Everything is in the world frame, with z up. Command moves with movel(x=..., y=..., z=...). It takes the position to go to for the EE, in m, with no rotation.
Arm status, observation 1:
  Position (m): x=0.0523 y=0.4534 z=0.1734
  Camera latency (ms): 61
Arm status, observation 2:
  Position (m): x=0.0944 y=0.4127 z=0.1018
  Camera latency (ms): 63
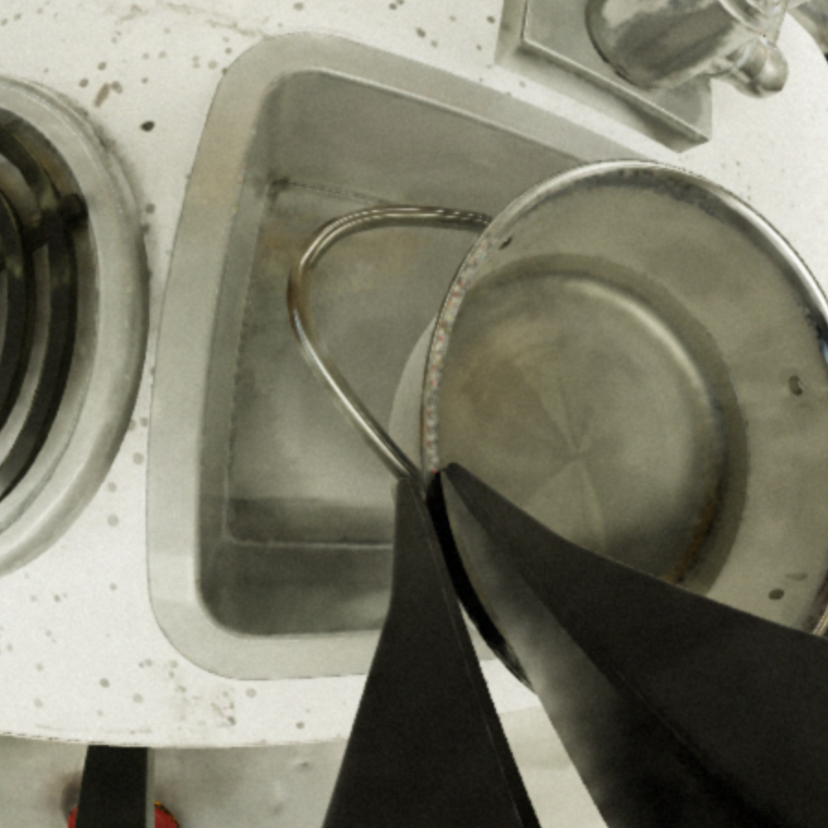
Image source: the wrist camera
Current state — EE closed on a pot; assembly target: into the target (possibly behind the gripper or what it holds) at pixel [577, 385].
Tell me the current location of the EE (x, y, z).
x=0.0944 y=0.4127 z=0.1018

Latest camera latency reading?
63 ms

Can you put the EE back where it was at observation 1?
movel(x=0.0523, y=0.4534, z=0.1734)

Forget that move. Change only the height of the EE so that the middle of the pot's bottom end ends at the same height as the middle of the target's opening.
movel(x=0.0944, y=0.4127, z=0.0887)
